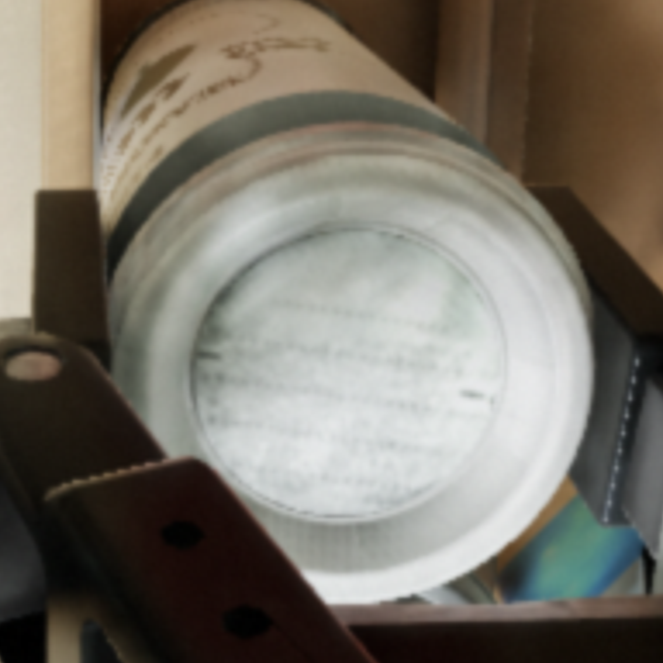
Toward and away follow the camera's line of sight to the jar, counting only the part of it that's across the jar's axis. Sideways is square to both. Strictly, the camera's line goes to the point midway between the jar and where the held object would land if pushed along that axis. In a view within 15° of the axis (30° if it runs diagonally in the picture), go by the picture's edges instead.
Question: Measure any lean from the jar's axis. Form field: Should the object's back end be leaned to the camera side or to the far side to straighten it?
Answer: The back end should be leaned 4.3° to the camera side.
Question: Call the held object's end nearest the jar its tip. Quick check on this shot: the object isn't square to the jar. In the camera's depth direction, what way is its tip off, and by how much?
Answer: Toward the camera, 4.3°
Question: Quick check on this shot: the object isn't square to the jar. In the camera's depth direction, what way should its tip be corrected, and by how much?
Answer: Away from the camera, 4.3°
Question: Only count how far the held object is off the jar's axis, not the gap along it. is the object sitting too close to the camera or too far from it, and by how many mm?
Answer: too far from the camera, 2.1 mm
